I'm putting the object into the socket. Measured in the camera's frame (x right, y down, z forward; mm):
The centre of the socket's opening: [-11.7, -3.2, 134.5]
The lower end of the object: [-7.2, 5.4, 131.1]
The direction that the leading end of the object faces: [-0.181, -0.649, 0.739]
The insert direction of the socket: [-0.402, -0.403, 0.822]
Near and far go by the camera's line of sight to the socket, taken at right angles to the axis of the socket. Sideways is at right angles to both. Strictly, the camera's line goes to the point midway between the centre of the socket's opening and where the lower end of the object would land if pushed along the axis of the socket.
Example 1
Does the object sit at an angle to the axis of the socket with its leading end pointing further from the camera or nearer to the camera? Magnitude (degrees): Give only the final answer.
nearer, 6°
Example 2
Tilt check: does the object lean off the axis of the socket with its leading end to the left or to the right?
right
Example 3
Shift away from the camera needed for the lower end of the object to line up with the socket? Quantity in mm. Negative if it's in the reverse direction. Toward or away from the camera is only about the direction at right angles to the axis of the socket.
-6
